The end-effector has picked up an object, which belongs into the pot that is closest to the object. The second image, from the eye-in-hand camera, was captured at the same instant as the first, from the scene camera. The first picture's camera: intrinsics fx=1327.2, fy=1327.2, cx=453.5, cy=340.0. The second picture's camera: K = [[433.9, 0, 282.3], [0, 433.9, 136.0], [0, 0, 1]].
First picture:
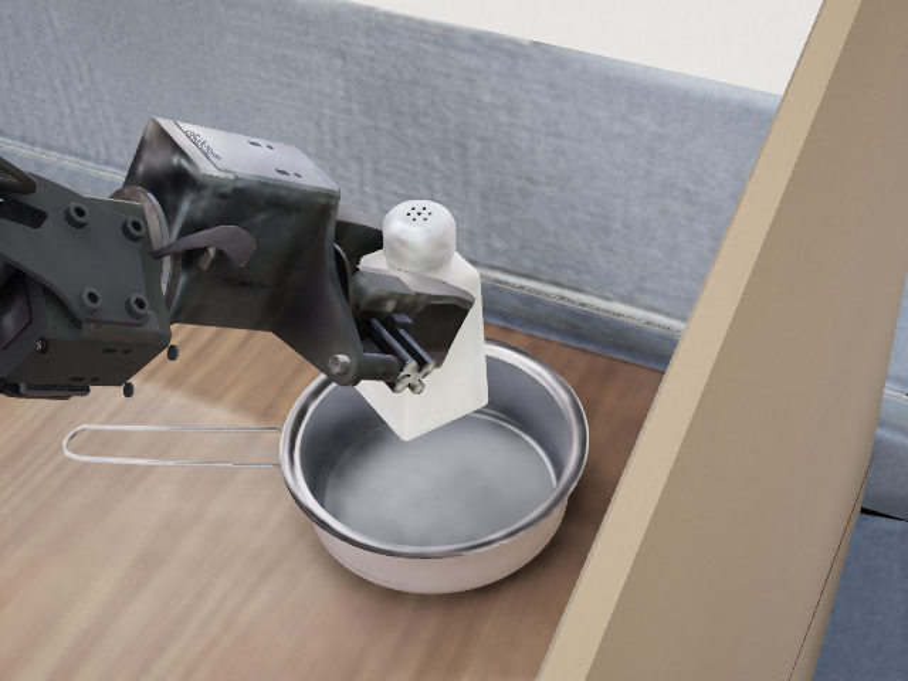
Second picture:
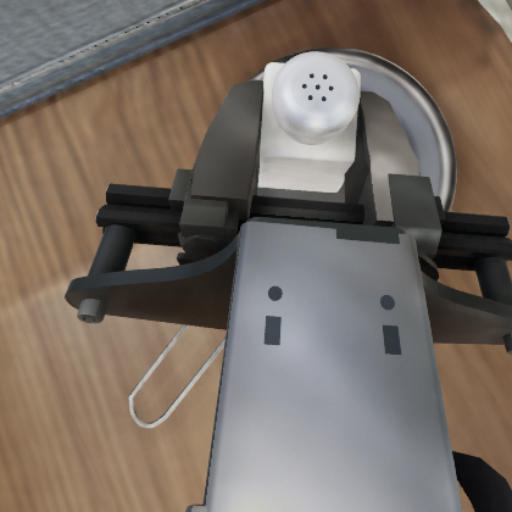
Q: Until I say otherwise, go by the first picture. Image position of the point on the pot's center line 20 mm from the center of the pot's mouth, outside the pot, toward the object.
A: [429, 391]

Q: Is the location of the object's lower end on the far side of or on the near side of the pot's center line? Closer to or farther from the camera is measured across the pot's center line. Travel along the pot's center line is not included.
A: Far side

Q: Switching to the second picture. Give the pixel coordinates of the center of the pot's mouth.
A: [334, 163]

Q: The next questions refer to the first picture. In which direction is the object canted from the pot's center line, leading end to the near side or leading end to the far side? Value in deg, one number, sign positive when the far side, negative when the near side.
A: -1.1

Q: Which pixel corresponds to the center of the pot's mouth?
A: [433, 435]

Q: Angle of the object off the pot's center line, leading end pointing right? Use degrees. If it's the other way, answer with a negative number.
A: -4.0

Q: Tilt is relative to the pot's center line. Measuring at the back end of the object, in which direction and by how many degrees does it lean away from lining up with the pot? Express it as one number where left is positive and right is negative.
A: -4.0°

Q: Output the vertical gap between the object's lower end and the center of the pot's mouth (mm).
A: 4

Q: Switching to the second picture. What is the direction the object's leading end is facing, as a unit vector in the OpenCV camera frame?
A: [-0.02, 0.23, 0.97]

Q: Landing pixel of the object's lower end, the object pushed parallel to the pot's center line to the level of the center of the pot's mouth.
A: [298, 149]

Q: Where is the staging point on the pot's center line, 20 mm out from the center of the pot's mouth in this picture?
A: [341, 158]

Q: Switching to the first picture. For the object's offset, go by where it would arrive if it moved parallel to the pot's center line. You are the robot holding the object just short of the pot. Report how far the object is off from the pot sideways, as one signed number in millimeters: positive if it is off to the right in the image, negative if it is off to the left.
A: -3 mm

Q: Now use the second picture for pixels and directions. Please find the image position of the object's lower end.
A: [298, 148]

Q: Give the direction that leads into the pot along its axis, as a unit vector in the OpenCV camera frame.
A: [0.00, 0.16, 0.99]

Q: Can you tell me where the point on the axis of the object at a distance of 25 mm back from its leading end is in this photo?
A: [303, 134]

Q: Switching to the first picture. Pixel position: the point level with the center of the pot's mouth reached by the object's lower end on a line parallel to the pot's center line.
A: [420, 403]

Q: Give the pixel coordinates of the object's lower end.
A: [420, 395]

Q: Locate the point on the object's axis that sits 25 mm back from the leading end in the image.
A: [419, 338]
